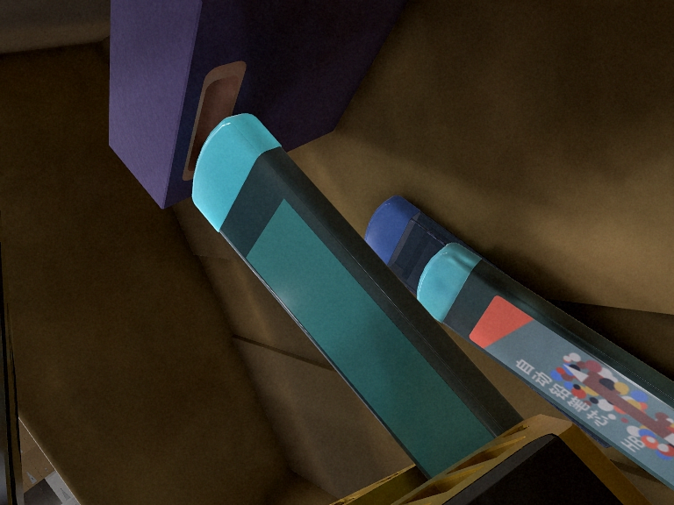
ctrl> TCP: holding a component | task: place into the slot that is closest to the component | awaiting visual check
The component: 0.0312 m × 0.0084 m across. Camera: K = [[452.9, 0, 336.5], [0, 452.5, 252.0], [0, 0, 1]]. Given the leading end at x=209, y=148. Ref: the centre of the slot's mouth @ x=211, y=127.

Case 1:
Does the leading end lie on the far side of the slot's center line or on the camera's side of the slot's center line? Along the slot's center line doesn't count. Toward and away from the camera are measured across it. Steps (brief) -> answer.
Leading end at x=209, y=148, slot at x=211, y=127
Gap along the axis ≈ 5.2 mm
Pushed straight in, it lands at x=196, y=133
Its miss has a component of 4.9 px towards the camera
Scale that way ≈ 2.07 px/mm
Offset = 4.9 / 2.07 = 2.4 mm
Final answer: Camera's side
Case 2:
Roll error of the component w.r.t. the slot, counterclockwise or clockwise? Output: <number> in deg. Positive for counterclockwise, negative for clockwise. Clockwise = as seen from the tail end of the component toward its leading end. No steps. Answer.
-7
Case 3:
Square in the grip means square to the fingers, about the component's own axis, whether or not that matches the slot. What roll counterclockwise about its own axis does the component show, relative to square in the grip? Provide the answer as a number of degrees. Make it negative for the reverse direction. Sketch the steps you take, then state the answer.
Across its leading end, its midline runs from x=196, y=153 to x=222, y=144
Square in the fingers, that would run from x=196, y=153 to x=222, y=144
So it's rolled about 0°
Final answer: 0
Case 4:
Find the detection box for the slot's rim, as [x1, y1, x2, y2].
[186, 73, 241, 173]
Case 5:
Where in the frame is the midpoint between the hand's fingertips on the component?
x=495, y=459
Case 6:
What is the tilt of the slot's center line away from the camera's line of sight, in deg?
62
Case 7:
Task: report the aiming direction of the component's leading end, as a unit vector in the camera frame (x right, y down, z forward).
[-0.66, -0.75, 0.12]
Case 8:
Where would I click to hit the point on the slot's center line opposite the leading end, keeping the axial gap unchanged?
x=224, y=142
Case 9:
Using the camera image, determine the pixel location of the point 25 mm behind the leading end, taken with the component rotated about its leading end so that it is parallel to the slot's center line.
x=275, y=224
